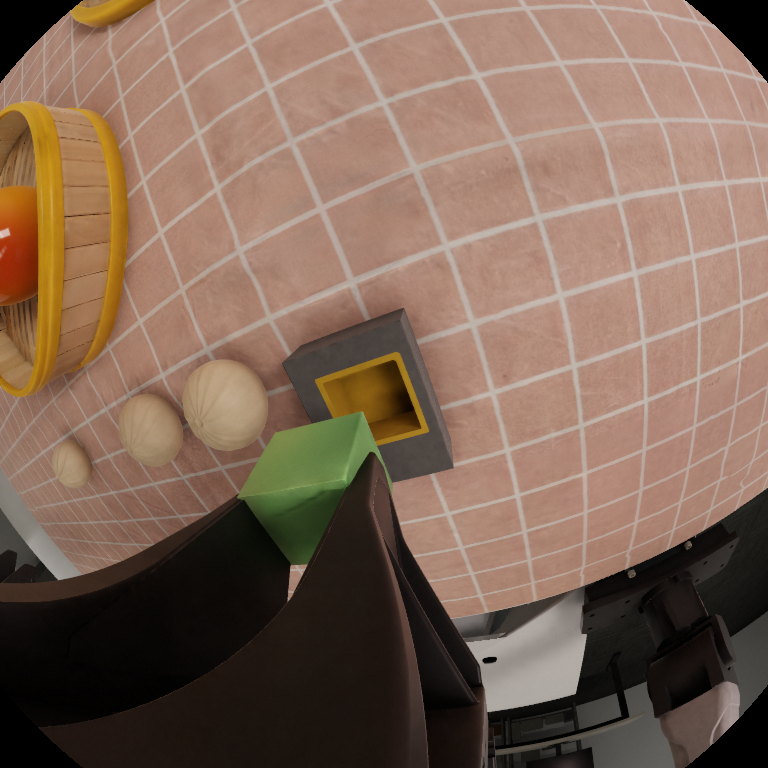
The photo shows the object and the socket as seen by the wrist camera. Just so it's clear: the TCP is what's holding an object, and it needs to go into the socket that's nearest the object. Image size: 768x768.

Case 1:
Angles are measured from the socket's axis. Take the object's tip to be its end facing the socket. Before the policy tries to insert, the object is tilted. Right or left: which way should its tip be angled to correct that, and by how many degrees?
Right, 4.6 degrees

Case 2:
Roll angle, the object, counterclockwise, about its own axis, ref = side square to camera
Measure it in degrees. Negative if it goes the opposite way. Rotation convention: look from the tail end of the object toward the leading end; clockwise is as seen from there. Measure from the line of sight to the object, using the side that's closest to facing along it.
33.5

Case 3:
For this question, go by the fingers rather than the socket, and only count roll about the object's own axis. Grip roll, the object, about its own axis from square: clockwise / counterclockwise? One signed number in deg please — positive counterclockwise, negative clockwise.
1.8

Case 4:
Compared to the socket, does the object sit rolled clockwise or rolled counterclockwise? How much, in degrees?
clockwise, 3.6°

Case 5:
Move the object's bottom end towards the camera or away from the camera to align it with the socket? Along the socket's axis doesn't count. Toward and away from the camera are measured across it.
towards

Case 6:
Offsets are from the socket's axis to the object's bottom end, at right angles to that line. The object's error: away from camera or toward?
Away from the camera.

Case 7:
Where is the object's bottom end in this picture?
x=335, y=460

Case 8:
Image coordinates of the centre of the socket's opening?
x=372, y=406

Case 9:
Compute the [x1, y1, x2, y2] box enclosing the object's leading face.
[274, 410, 393, 498]

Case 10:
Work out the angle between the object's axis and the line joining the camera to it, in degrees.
41.0°

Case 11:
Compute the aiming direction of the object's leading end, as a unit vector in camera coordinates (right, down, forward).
[0.04, -0.45, 0.89]

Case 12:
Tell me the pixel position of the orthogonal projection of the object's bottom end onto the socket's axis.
x=357, y=455

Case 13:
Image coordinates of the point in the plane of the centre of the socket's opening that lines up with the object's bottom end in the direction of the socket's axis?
x=354, y=410

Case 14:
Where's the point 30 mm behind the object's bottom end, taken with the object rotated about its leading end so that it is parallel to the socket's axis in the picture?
x=311, y=519
